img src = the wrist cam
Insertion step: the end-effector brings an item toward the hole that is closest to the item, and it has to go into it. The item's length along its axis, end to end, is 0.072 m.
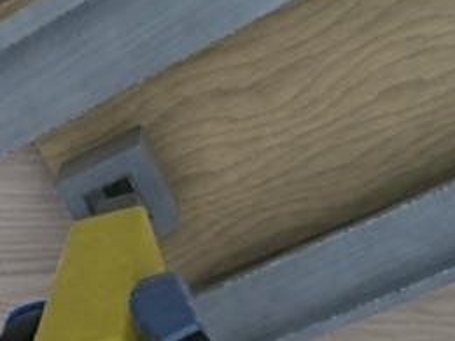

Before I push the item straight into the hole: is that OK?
No. Swing the item's rear end 3° toward the viewer, pivoting on its leading end. Roll it 10° anticlockwise, as seen from its rear end. Shift the item 2.3 mm to the left and 2.0 mm away from the viewer. Then slide it straight in.
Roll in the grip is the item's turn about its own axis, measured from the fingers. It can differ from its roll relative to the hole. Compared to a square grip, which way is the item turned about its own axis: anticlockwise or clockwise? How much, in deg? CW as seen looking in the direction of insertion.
Clockwise, 1°
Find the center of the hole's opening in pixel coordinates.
(117, 206)
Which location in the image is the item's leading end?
(125, 211)
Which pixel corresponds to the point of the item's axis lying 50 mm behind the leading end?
(104, 317)
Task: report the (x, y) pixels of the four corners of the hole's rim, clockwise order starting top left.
(82, 195), (128, 173), (152, 217), (107, 237)
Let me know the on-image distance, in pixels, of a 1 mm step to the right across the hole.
3.4
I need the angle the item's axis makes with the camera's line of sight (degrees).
28°
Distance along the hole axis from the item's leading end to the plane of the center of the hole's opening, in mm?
6.5 mm
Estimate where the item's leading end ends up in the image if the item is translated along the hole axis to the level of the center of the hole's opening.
(126, 201)
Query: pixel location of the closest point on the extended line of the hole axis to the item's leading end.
(116, 216)
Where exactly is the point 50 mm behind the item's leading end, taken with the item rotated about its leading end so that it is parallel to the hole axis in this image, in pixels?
(113, 309)
